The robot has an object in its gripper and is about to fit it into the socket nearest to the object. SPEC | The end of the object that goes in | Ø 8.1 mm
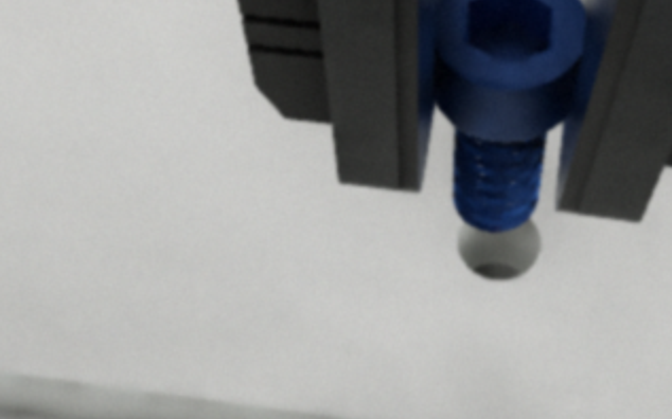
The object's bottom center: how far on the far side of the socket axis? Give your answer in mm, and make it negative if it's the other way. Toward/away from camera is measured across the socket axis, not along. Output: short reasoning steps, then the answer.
Bottom at (495, 198), socket at (498, 242)
Gap along the axis ≈ 20.2 mm
Pushed straight in, it lands at (489, 288)
Its miss has a component of 46.3 px nearer to the camera
Scale that way ≈ 8.16 px/mm
Offset = 46.3 / 8.16 = 5.7 mm
Answer: -5.7
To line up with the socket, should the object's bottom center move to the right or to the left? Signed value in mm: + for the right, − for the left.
+0.7
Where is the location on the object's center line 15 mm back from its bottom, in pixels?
(501, 114)
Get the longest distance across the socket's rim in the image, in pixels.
82
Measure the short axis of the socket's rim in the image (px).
72
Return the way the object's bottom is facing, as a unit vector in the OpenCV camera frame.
[0.09, 0.50, 0.86]
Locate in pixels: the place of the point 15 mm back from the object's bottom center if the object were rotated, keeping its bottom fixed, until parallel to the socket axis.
(499, 115)
